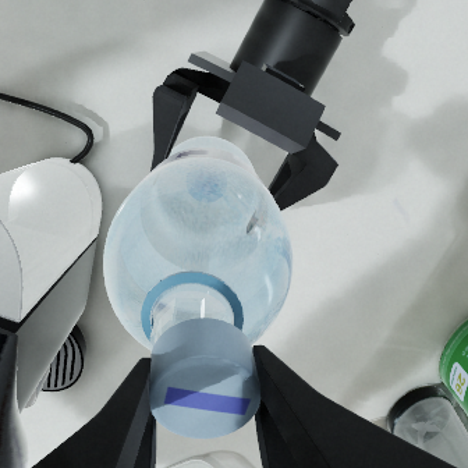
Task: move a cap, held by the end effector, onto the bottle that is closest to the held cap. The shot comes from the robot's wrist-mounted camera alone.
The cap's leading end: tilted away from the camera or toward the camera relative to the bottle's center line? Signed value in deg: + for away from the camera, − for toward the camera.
-2
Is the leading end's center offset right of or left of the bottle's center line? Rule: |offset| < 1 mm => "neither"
right
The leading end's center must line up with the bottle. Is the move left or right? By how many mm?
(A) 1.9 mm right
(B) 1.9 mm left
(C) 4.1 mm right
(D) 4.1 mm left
D
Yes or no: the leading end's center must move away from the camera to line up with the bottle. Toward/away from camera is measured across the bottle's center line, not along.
no
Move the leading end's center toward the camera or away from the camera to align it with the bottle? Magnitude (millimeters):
toward, 1.5 mm
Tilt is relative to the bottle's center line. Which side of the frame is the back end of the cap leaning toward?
Right
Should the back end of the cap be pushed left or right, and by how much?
Left, 4°
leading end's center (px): (202, 361)
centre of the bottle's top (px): (188, 352)
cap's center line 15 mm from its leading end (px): (204, 397)
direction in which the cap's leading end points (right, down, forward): [-0.01, -0.30, 0.95]
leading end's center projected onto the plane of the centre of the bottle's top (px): (202, 357)
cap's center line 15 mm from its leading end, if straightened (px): (200, 395)
